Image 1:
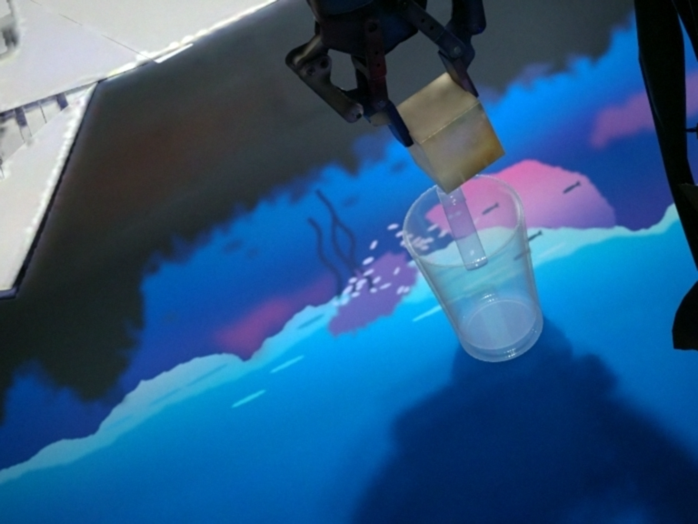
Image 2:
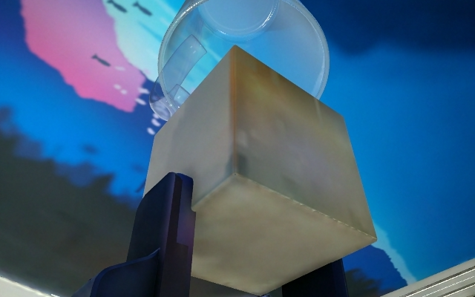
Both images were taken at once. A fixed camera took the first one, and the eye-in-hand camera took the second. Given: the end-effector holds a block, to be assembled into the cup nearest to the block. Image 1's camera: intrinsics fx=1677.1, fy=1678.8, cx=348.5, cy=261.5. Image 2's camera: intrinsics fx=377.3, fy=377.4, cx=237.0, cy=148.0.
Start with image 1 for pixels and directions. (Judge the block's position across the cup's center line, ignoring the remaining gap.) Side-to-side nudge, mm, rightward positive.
-13.0 mm

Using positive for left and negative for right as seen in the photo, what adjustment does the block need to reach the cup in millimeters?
+13.0 mm

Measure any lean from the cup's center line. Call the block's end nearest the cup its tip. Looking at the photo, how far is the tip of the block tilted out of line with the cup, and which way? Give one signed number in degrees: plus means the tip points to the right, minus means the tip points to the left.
6.3°

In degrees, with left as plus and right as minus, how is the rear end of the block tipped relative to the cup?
+6.3°

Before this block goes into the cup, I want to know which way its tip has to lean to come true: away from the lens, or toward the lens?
Away from the lens

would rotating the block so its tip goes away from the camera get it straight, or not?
yes

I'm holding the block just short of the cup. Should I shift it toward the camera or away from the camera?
I should shift it away from the camera.

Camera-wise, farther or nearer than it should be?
Nearer
